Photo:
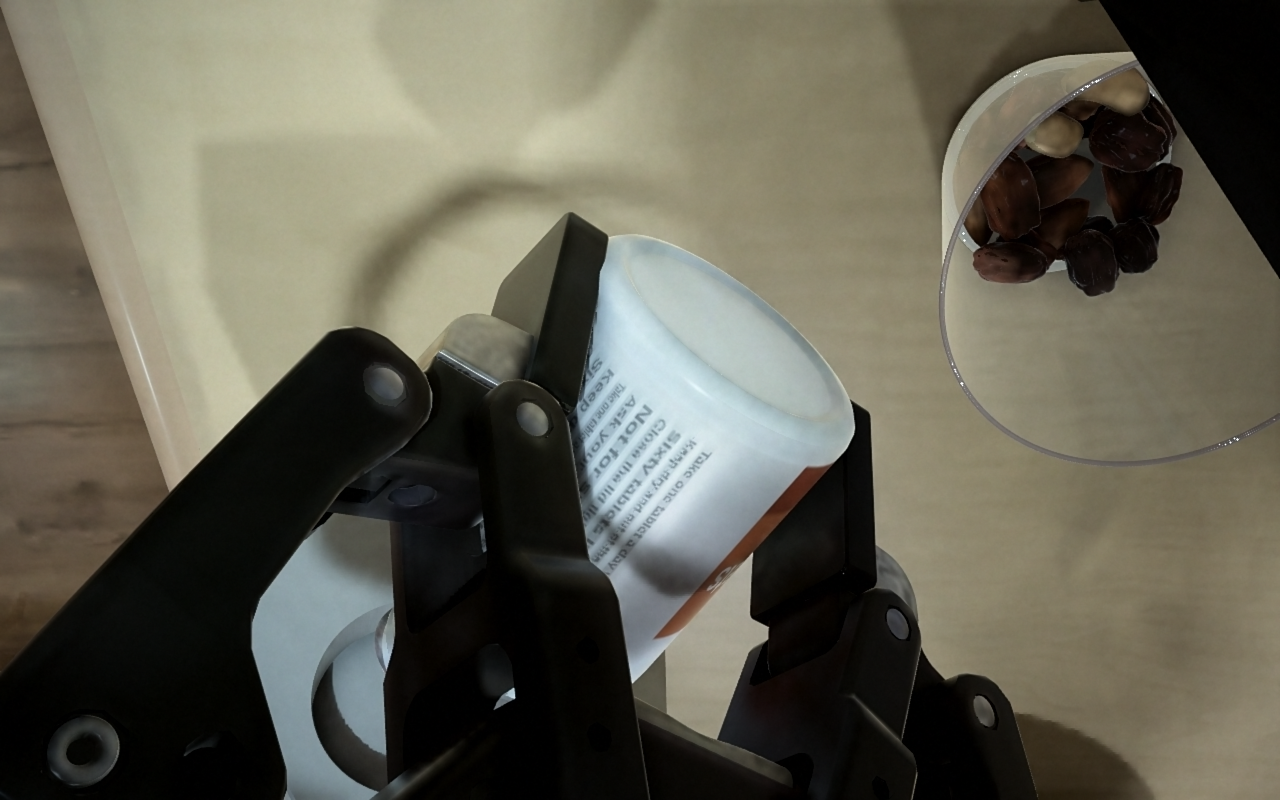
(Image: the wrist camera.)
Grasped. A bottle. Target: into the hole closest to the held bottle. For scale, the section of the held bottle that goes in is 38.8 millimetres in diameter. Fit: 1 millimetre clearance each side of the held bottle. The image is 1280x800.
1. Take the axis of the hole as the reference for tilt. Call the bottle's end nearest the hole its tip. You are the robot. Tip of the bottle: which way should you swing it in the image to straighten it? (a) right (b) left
a

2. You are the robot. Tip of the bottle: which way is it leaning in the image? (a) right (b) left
b

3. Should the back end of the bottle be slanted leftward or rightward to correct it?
It should be slanted leftward.

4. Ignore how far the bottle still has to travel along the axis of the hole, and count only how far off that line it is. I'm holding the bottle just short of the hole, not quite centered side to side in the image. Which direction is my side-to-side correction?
Leftward.

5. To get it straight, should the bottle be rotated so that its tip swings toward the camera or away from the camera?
Away from the camera
